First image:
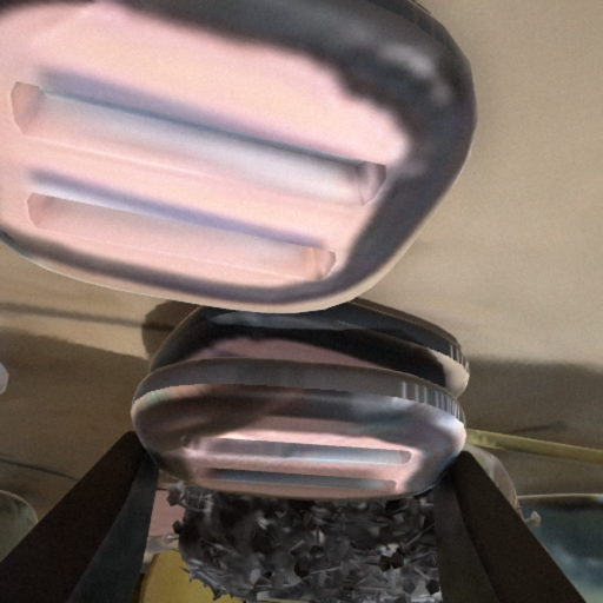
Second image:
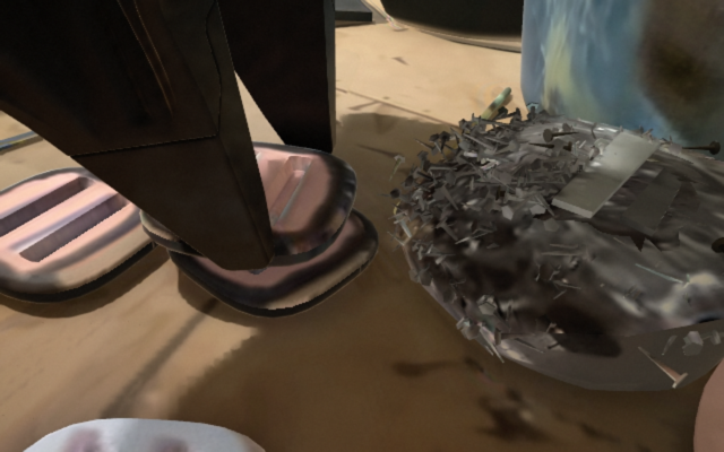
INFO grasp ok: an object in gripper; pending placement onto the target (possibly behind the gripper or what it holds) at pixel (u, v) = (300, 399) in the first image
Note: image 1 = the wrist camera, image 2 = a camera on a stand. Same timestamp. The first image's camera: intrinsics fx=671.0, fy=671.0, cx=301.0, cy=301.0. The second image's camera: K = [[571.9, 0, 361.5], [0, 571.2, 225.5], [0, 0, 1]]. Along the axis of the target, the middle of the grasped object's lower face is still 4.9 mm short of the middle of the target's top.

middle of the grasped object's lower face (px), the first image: (298, 420)
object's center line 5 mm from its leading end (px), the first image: (296, 453)
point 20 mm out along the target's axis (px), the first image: (292, 532)
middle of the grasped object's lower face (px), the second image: (255, 207)
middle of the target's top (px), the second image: (274, 227)
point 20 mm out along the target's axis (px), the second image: (272, 155)
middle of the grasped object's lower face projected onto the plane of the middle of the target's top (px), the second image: (256, 224)
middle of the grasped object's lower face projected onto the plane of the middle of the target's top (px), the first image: (300, 388)
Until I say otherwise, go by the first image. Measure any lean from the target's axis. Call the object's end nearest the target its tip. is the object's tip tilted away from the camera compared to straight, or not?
yes
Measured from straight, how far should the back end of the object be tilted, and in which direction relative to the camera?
2°, away from the camera
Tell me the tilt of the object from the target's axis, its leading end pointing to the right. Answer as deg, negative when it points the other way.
1
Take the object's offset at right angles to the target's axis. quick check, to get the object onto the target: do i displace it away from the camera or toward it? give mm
away from the camera, 4.5 mm
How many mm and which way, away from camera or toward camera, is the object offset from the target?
4.5 mm toward the camera.
